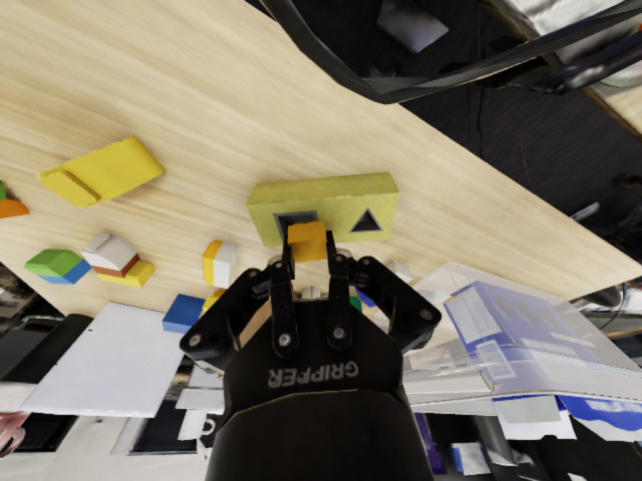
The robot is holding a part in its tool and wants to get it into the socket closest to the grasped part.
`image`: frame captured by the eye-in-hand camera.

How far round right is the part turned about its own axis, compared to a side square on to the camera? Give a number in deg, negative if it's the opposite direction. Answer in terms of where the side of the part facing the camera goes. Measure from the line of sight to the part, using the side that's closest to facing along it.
-7

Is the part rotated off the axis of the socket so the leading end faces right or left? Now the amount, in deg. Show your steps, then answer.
Leading end at (308, 231)
20 mm back along its center line: (309, 248)
If it were straight, that would be at (307, 246)
The difference has a component of 2.7 px right
At about 1.13 px/mm, that's 2.7 / 1.13 = 2.4 mm
Its rear end leans asin(2.4 / 20) = 7° that way, so its leading end points left
Final answer: Left, 7°

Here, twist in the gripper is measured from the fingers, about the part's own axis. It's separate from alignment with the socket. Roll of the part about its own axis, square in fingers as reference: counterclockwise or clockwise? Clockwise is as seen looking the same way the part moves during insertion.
Counterclockwise

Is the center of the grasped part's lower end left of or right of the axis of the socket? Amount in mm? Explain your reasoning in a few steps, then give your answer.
Leading end at (308, 231), socket at (298, 228)
Gap along the axis ≈ 2.9 mm
Pushed straight in, it lands at (308, 229)
Its miss has a component of 10.4 px right
Scale that way ≈ 1.04 px/mm
Offset = 10.4 / 1.04 = 10.0 mm
Final answer: Right, 10.0 mm

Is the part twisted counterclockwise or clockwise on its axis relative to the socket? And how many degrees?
Counterclockwise, 1°

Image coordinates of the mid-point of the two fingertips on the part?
(309, 240)

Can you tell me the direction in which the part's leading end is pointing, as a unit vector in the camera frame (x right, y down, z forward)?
[-0.09, -0.78, 0.62]

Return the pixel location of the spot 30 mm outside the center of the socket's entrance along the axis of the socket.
(294, 251)

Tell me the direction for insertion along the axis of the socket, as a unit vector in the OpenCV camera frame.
[0.02, -0.71, 0.71]

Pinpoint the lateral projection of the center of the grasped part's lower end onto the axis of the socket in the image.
(298, 230)
